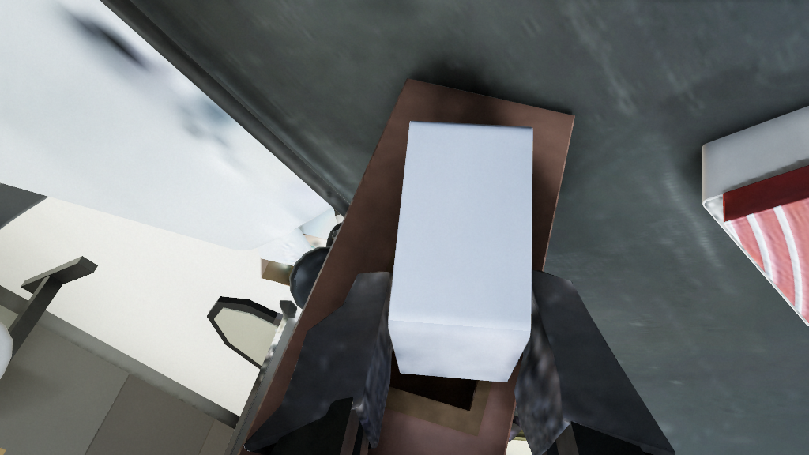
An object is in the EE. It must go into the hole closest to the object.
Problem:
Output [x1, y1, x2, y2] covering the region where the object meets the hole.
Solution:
[210, 25, 640, 455]
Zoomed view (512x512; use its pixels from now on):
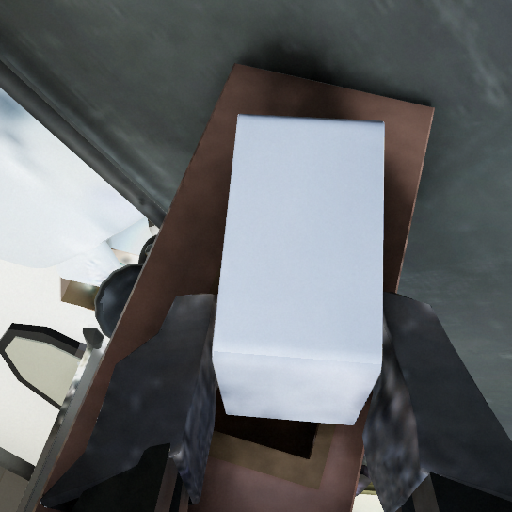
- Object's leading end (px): (295, 316)
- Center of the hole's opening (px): (274, 339)
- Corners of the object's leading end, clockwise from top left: (246, 219), (357, 226), (352, 427), (226, 416)
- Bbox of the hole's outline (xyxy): [177, 239, 358, 460]
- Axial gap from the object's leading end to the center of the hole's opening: 7 mm
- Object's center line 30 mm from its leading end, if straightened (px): (314, 219)
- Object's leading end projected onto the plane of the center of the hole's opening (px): (292, 333)

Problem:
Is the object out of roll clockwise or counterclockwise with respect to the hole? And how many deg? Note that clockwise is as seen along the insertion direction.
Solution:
Counterclockwise, 11°

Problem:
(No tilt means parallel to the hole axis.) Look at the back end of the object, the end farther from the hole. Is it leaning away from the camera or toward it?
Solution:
Toward it

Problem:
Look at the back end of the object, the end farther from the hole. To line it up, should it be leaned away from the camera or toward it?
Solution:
Away

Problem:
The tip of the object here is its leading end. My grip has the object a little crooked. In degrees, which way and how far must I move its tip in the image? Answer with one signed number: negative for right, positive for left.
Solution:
2°

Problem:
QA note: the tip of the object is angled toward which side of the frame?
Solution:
Right

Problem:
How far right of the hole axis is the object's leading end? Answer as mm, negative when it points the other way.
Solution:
+3

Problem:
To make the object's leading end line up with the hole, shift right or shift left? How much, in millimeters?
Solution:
Left, 3 mm

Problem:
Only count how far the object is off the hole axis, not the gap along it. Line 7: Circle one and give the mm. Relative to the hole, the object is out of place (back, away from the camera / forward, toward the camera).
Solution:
Back, away from the camera, 2 mm

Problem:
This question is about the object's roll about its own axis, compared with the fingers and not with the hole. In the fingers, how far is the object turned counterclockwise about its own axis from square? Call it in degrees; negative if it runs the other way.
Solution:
-3
